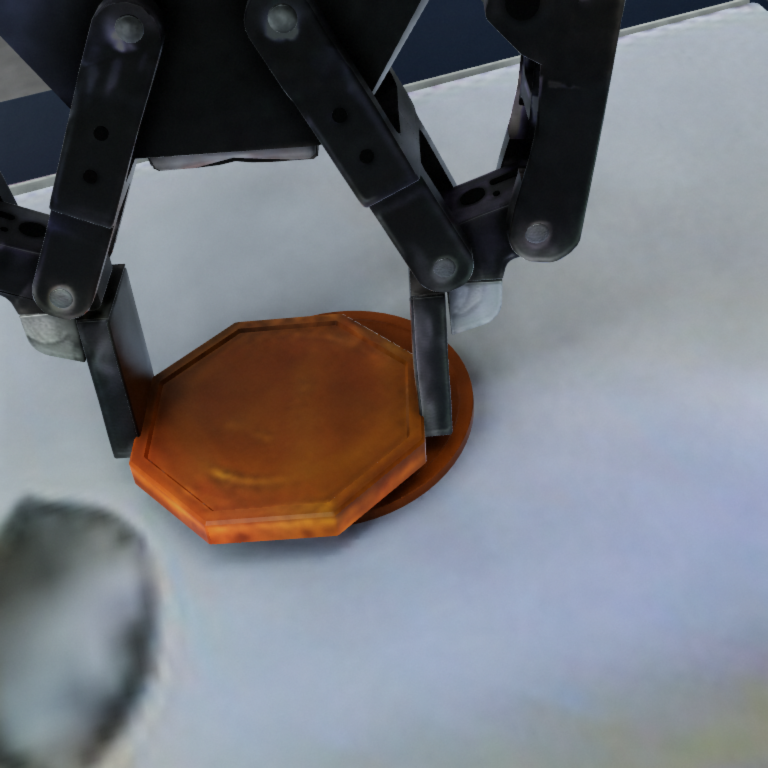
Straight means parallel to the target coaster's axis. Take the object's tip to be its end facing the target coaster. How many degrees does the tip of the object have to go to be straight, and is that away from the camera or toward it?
3.6°, away from the camera

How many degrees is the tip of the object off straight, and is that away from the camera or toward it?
3.6°, toward the camera

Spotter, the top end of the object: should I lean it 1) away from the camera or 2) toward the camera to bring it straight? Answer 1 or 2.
2

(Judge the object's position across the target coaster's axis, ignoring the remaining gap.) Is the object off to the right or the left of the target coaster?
It's off to the left.

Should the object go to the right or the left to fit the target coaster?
It should go to the right.

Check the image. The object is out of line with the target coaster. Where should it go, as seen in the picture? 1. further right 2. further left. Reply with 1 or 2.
1

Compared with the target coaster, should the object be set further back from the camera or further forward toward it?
Further back

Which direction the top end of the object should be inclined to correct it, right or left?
It should be inclined to the left.

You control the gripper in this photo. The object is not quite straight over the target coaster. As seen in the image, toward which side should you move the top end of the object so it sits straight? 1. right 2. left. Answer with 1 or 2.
2
